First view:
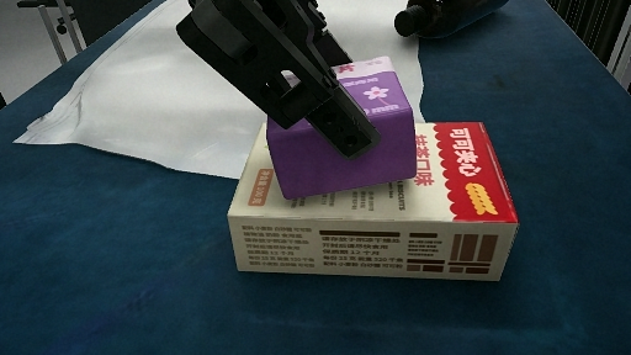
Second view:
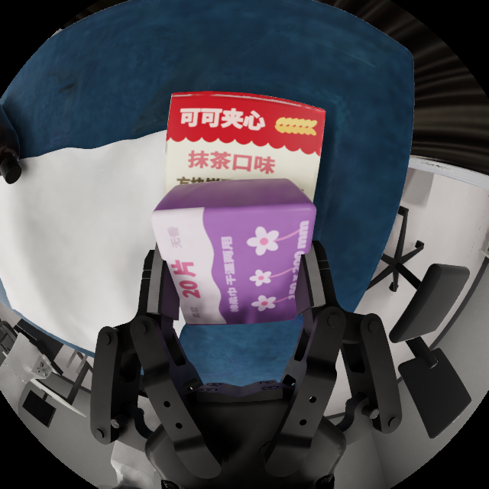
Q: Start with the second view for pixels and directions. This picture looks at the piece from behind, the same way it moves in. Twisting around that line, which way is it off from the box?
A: Counterclockwise.
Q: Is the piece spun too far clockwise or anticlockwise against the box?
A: anticlockwise
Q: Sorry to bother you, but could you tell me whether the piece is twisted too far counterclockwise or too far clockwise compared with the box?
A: Counterclockwise
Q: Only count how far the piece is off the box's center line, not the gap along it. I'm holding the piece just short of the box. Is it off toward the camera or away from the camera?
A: It's off away from the camera.
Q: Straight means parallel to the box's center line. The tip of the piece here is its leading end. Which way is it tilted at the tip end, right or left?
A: left
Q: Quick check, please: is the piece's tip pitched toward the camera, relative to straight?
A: Yes
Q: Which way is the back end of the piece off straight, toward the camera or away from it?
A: Away from the camera, by 7.3°.
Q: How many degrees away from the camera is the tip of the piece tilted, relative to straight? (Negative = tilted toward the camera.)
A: -7.3°
